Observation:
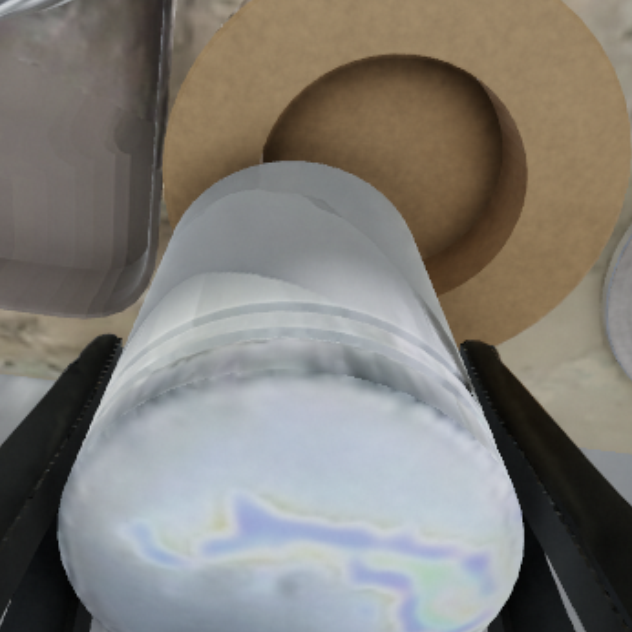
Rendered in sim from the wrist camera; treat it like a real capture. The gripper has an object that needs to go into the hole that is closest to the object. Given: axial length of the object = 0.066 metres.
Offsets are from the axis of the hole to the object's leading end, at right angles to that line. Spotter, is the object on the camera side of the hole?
No

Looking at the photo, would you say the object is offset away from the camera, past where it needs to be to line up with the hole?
Yes

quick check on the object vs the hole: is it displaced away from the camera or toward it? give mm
away from the camera, 17.7 mm

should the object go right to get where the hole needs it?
yes

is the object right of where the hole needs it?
no

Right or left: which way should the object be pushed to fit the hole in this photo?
It should be pushed to the right.
